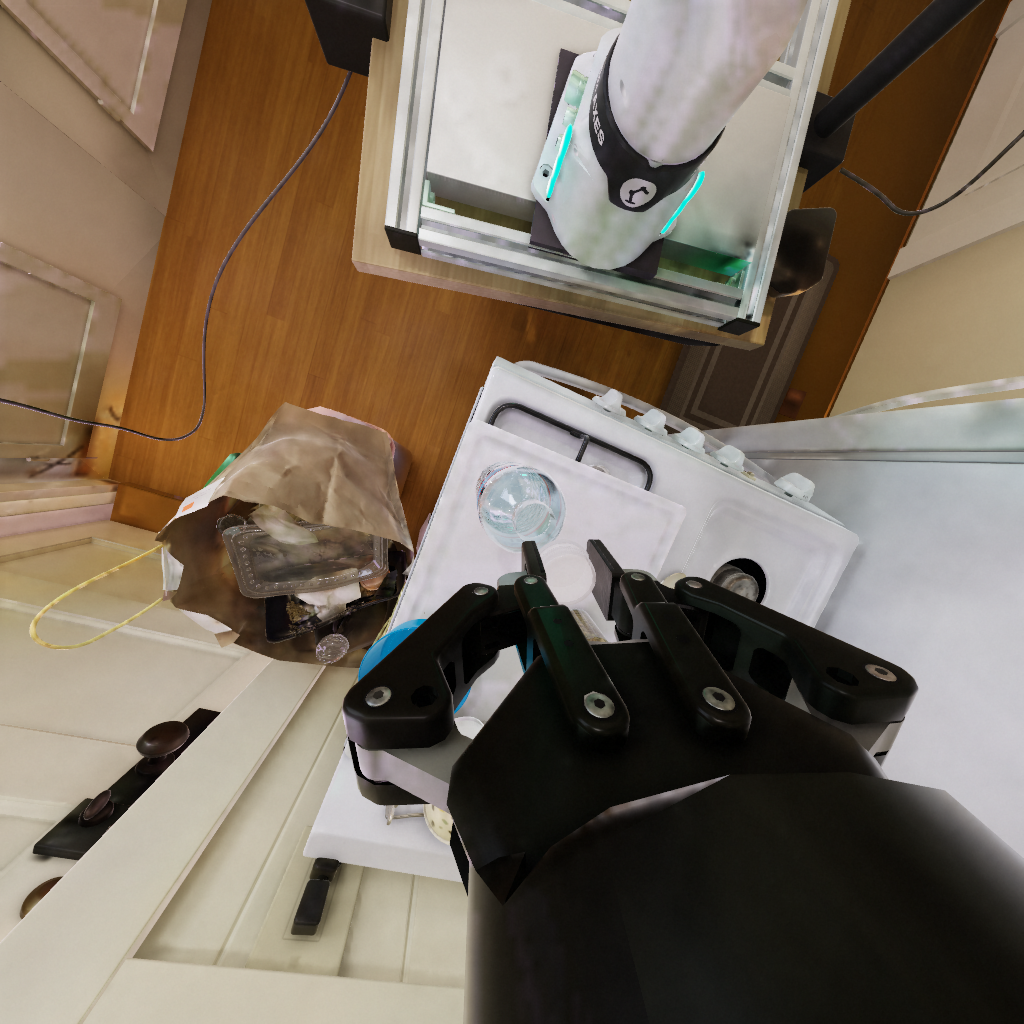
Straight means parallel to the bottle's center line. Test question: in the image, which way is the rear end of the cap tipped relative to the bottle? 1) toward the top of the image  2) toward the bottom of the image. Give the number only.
2
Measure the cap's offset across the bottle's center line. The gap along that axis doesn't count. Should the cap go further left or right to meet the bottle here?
left
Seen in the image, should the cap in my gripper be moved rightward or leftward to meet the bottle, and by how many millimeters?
Leftward, 5.5 mm
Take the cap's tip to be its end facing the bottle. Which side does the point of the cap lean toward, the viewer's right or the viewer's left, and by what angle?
The viewer's right, 4.5°
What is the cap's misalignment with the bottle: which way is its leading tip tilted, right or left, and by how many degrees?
Right, 4.5 degrees
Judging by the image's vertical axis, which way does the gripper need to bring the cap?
Up
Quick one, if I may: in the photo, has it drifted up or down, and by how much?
Down, 14.0 mm
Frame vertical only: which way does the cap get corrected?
Toward the top
